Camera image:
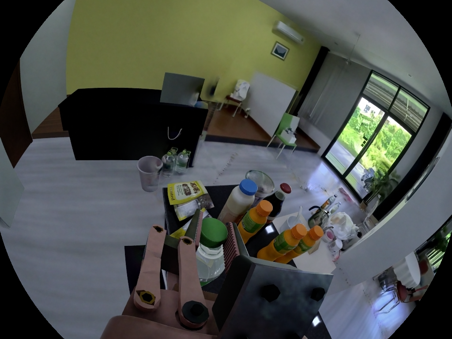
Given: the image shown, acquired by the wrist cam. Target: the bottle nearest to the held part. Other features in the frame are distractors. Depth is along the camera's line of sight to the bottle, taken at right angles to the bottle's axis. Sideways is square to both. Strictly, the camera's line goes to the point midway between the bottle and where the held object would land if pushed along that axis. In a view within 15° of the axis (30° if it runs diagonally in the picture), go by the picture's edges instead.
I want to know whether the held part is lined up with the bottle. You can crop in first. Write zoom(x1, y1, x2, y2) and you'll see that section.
zoom(160, 190, 260, 290)
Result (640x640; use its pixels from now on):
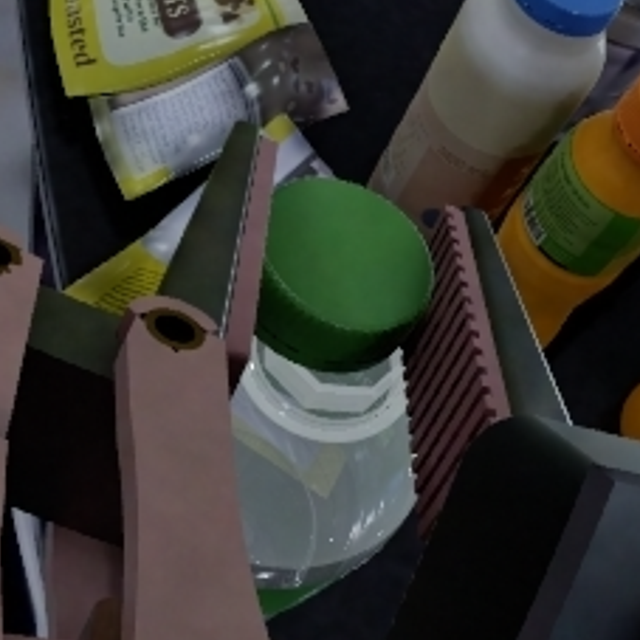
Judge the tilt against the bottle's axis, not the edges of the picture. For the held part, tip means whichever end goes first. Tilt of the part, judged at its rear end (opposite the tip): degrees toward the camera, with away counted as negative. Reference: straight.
-12°
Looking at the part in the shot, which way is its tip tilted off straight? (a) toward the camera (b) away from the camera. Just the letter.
a
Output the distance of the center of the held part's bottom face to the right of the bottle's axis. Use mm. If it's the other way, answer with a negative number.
-6
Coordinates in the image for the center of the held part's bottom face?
[319, 292]
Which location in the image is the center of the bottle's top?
[345, 329]
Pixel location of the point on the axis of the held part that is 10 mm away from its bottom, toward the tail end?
[343, 255]
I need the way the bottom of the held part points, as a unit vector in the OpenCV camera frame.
[-0.41, 0.80, 0.44]
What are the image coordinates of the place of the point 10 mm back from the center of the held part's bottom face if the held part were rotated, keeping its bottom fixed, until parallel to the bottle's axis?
[336, 263]
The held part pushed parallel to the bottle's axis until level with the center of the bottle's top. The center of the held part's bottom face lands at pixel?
[311, 306]
